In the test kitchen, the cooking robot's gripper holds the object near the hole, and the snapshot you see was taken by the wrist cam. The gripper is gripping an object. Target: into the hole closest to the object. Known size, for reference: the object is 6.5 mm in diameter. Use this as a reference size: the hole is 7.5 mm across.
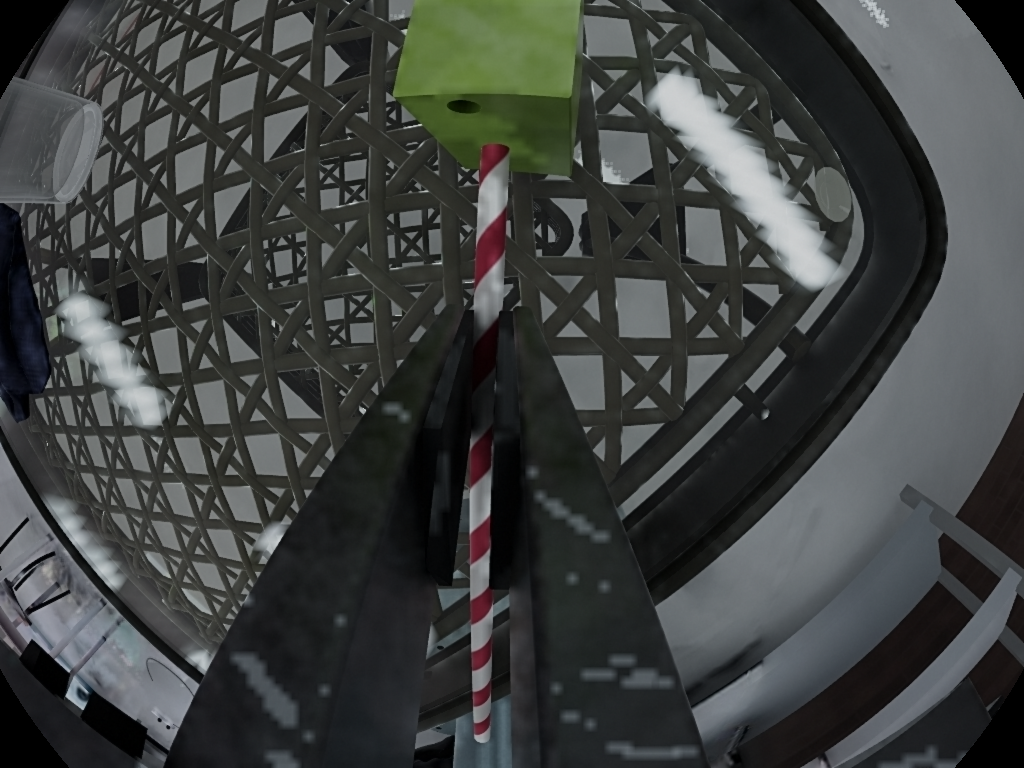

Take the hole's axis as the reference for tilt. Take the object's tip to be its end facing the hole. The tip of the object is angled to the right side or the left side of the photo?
It is angled to the left side.

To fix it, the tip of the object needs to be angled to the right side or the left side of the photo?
It needs to be angled to the right side.

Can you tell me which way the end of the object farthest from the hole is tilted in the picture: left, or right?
Right

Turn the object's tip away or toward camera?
toward

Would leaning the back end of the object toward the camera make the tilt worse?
Yes

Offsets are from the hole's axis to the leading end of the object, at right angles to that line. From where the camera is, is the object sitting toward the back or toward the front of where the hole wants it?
back

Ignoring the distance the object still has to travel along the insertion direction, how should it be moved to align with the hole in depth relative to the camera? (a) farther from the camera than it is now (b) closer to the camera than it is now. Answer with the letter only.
b

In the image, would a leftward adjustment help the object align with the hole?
Yes

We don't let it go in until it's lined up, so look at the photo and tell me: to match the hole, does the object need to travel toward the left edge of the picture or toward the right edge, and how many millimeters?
Toward the left edge, 8.3 mm
